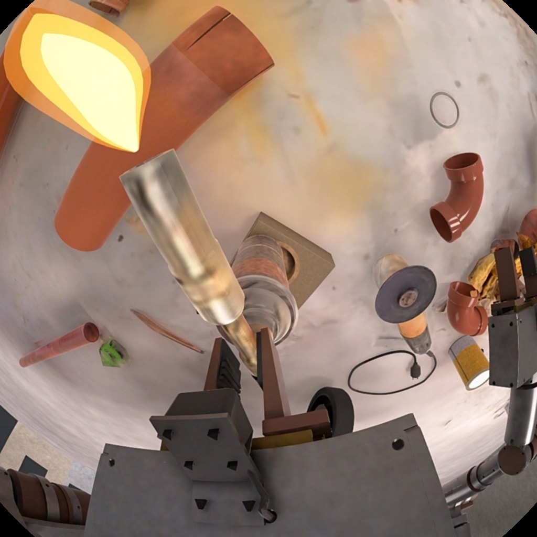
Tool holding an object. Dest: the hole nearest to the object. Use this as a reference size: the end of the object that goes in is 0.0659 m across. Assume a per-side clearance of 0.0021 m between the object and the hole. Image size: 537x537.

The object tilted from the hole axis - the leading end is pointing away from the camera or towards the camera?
away
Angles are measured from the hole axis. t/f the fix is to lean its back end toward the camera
false
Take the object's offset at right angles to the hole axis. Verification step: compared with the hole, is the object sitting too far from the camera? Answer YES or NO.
NO
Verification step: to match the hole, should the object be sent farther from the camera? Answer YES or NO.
YES
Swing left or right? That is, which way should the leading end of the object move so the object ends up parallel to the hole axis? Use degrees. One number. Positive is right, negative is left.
+2.2
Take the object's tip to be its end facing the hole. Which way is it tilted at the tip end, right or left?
left
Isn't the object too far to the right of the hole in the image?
No
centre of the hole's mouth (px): (271, 266)
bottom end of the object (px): (260, 257)
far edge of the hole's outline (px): (268, 285)
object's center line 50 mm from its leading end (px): (258, 268)
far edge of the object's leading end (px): (257, 278)
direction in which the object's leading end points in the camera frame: [0.00, -0.33, 0.94]
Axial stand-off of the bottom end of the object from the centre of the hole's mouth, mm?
Hard to tell from this far: about 0 to 13 mm. A closer look would help.
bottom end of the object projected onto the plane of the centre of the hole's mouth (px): (260, 255)
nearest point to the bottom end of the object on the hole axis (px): (271, 268)
